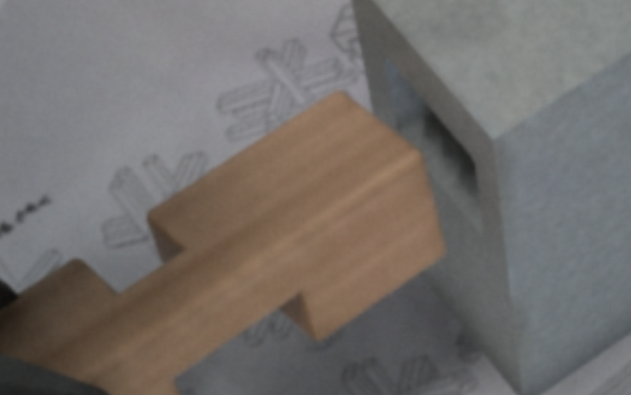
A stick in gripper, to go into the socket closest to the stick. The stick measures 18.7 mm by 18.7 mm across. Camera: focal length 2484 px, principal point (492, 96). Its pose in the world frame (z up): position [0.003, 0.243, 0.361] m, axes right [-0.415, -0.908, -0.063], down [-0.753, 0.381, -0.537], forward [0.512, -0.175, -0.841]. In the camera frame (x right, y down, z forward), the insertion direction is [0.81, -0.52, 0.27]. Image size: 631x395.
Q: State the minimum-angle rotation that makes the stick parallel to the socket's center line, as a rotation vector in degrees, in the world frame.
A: [-6, -1, -4]
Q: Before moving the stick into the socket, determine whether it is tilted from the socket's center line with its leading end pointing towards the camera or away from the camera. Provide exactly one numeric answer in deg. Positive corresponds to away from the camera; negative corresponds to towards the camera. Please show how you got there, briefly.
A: If it were straight, the stick would be seen about 77° from end-on
It's seen about 70° from end-on
Its rear end leans 77 - 70 = 7° towards the camera, so its leading end points away from the camera
Answer: 7
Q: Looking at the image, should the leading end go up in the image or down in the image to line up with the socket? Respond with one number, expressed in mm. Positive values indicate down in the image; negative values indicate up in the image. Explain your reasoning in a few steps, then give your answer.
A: Leading end at (394, 169), socket at (434, 147)
Gap along the axis ≈ 6.5 mm
Pushed straight in, it lands at (435, 143)
Its miss has a component of 2.3 px up in the image
Scale that way ≈ 7.71 px/mm
Offset = 2.3 / 7.71 = 0.3 mm
Answer: 0.3
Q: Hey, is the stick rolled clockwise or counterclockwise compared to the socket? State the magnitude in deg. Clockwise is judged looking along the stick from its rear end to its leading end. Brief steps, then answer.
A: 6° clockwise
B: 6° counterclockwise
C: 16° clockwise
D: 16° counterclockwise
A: Across its leading end, its midline runs from (352, 136) to (438, 204)
Matched to the socket, that would run from (350, 123) to (440, 217)
So it's rolled about 16° counterclockwise
Answer: D
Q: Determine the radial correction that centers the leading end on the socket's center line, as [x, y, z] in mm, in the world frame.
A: [0.5, 0.1, -1.6]
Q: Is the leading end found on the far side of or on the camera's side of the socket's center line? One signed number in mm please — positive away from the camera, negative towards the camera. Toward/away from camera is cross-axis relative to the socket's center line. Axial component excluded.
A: -1.7
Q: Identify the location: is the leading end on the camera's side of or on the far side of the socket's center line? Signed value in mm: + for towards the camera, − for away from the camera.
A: 1.7
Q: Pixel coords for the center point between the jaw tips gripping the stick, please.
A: (41, 388)
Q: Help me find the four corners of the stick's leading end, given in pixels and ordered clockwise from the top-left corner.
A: (338, 83), (426, 150), (451, 255), (365, 187)
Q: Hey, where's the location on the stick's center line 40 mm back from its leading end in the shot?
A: (139, 339)
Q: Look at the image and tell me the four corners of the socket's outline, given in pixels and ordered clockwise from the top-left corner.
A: (383, 52), (474, 160), (484, 239), (397, 135)
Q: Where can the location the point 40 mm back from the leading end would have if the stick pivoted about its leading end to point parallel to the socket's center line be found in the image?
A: (130, 339)
